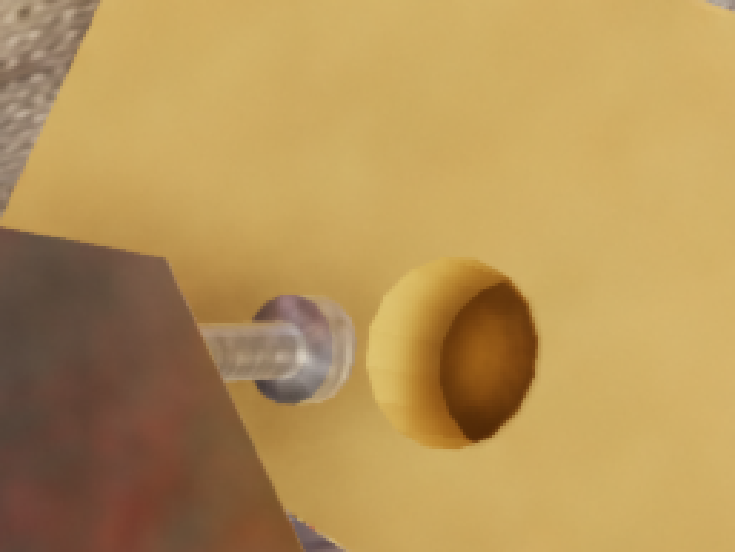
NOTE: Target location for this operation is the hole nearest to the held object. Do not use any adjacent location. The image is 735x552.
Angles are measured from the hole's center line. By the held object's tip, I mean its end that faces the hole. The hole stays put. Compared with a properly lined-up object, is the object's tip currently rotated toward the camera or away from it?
The tip is rotated 4° toward the camera.
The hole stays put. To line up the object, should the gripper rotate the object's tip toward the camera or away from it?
Rotate the tip 4° away from the camera.
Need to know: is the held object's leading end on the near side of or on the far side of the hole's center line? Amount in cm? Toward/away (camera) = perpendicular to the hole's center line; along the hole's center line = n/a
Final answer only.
0.64 cm to the far side
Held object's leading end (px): (320,348)
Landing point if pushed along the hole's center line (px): (363,356)
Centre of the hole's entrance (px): (450,352)
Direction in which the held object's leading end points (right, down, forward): [0.62, 0.10, 0.78]
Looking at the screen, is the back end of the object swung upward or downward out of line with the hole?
downward
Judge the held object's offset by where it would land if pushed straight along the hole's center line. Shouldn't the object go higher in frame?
Yes
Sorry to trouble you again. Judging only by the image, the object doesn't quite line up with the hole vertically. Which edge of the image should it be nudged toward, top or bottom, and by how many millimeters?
Top, 1.4 mm
